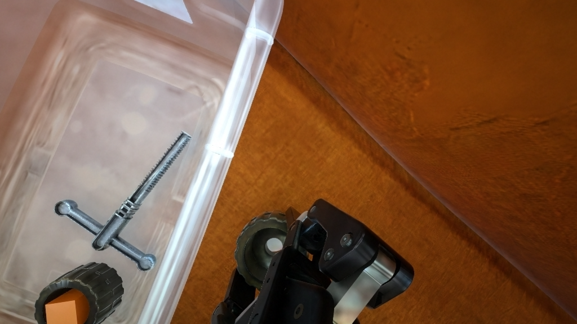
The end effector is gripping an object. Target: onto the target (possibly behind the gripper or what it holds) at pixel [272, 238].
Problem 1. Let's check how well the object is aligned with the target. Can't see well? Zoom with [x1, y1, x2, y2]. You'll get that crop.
[230, 200, 330, 300]
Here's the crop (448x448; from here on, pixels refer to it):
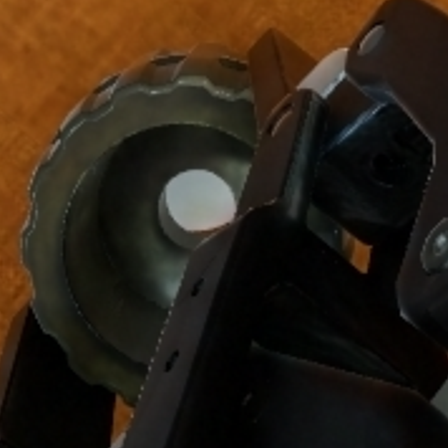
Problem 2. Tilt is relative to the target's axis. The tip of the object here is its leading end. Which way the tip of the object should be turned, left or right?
It should be turned to the left.
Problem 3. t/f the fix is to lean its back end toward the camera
false
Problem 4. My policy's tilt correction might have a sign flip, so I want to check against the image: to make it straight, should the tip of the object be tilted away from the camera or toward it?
The tip should be tilted toward the camera.
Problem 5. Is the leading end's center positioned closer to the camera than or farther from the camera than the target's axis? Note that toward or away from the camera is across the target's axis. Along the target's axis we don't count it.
farther
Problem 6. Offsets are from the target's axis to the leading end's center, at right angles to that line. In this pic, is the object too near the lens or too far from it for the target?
Too far
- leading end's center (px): (203, 194)
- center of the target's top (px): (189, 171)
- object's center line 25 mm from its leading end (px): (186, 237)
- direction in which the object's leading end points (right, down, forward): [0.06, 0.07, 1.00]
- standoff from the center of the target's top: 5 mm
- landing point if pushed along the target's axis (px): (204, 184)
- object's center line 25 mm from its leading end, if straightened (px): (196, 249)
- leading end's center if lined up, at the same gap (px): (187, 181)
